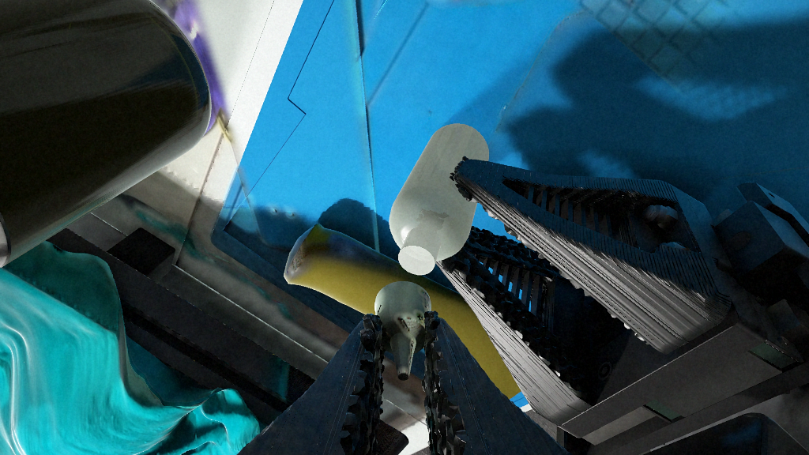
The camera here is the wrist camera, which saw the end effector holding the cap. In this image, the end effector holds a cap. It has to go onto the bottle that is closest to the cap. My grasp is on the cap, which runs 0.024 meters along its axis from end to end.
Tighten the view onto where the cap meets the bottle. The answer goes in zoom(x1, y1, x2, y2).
zoom(290, 230, 480, 420)
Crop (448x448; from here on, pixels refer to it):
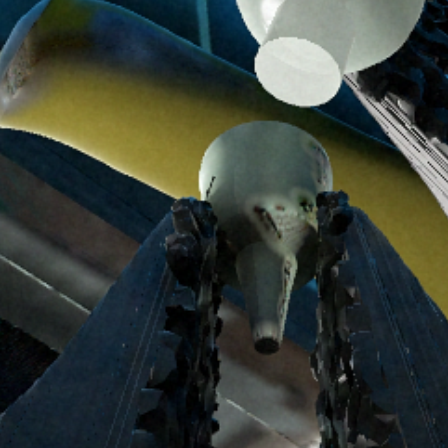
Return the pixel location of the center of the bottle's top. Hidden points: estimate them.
[297, 72]
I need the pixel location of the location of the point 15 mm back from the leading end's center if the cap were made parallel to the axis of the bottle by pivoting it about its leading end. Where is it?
[224, 281]
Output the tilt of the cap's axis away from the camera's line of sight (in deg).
40
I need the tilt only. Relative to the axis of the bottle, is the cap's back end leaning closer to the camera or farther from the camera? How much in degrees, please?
11 degrees closer
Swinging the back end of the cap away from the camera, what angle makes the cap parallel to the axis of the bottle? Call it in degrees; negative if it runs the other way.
11
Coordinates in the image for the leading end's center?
[266, 173]
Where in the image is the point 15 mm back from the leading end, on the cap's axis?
[265, 272]
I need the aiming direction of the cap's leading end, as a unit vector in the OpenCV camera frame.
[0.00, -0.48, 0.88]
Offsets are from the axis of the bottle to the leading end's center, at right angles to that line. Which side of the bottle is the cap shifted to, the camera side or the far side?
The far side, 3.1 mm.
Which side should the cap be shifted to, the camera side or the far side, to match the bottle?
The camera side, 3.1 mm.
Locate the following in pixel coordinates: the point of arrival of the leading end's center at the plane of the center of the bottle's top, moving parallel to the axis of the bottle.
[297, 92]
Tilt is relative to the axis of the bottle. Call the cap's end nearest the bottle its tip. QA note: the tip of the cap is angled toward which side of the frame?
Left
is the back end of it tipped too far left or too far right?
right
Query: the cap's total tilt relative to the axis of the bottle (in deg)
17
